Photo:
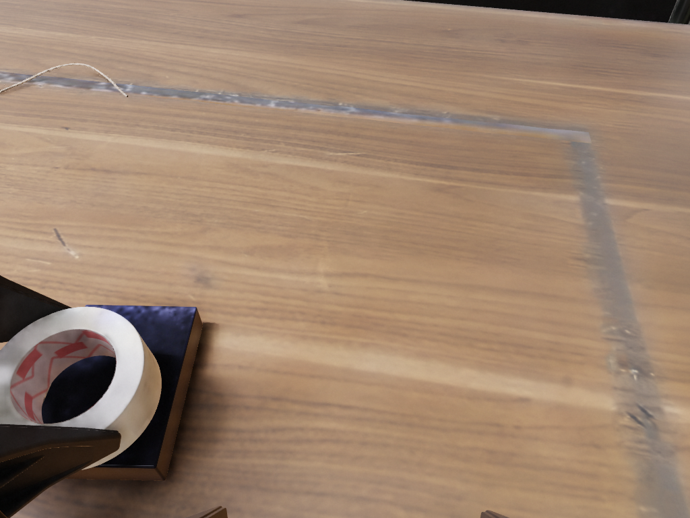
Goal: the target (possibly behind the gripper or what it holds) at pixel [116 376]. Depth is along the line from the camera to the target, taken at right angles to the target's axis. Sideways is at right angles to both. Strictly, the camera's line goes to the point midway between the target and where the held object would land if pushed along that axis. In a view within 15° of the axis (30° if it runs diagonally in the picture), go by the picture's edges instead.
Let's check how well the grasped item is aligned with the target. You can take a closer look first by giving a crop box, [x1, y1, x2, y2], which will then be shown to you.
[0, 158, 360, 518]
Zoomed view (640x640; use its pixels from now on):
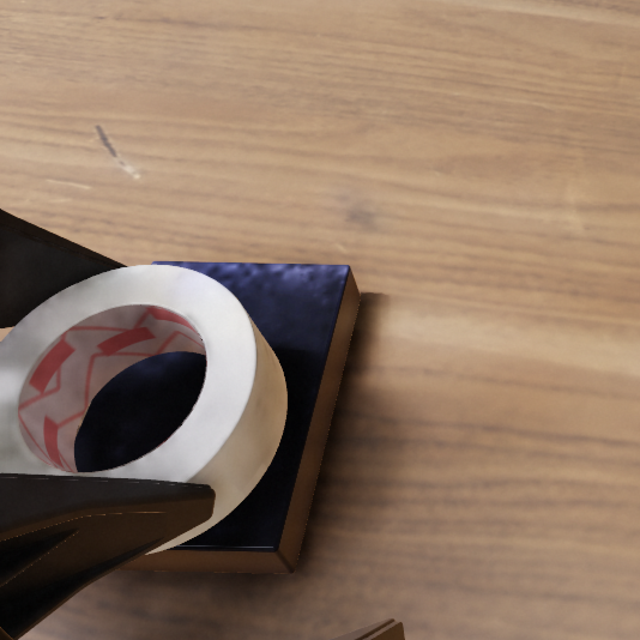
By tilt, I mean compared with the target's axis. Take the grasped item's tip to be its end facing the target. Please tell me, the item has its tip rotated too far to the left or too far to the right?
Too far to the right.
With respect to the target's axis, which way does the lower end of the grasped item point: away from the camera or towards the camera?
away
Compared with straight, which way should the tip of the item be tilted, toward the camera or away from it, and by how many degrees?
Toward the camera, 4°
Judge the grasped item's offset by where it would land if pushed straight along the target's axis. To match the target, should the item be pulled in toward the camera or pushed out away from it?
Pushed out
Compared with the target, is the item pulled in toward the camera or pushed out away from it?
Pulled in
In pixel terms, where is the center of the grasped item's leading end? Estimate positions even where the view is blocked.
(159,425)
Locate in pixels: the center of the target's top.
(207,388)
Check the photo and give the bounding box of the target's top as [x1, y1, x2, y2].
[24, 258, 351, 552]
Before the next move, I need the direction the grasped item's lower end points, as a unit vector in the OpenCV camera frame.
[-0.02, 0.58, 0.81]
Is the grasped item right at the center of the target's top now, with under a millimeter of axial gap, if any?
no
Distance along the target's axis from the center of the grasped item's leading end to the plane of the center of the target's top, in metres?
0.0165 m
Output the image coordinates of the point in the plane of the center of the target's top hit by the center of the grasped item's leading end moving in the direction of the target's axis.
(181,451)
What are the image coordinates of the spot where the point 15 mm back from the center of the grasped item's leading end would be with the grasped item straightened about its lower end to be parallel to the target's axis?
(138,398)
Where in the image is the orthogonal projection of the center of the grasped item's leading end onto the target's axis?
(187,360)
